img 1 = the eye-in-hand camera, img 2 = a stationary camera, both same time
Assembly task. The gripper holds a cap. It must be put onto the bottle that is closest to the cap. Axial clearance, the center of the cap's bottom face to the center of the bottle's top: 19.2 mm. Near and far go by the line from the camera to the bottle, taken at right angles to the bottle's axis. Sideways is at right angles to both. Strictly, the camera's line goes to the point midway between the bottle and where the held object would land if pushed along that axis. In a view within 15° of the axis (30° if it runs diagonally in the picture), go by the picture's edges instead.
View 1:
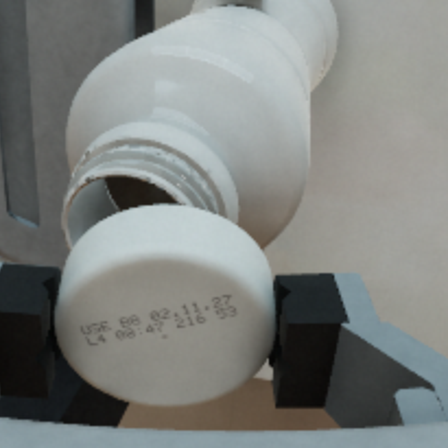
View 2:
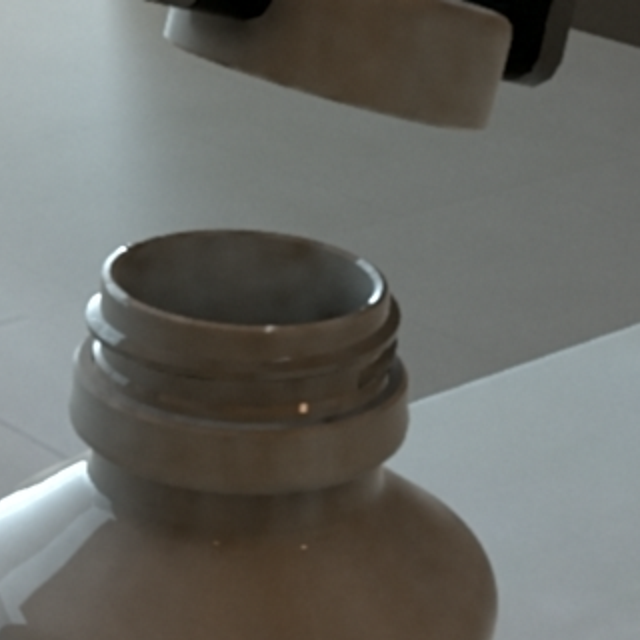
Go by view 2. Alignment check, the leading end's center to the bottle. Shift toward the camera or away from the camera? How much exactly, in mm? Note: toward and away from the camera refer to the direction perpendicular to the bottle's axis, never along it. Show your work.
View 2: leading end at [325, 84], bottle at [246, 275]
View 1: leading end at [167, 291], bottle at [129, 238]
Let g be the gap along the axis, d the offset away from view 2's camera, and s the offset to the right in view 2
s ≈ 7.9 mm
In view 2 it looks 22.3 mm out along the axis: 0.94 g + 0.35 d - 0.01 s = 22.3
In view 1 it looks 4.4 mm out along the axis: 0.63 g - 0.75 d + 0.22 s = 4.4
Solving: g = 19.1 mm, d = 12.5 mm
Answer: 12.5 mm toward

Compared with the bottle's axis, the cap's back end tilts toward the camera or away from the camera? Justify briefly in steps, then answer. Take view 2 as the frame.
If it were straight, the cap would be seen about 75° from end-on
It's seen about 86° from end-on
Its back end leans 86 - 75 = 11° away from the camera, so its leading end points toward the camera
Answer: Away
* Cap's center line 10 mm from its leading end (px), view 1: [165, 327]
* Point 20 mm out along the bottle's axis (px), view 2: [254, 102]
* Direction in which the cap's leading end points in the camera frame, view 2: [-0.27, 0.91, 0.30]
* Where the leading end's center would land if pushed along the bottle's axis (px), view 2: [315, 243]
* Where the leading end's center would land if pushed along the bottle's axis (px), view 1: [195, 237]

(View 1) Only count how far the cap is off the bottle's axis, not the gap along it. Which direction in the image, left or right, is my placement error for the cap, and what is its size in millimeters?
Right, 11.7 mm
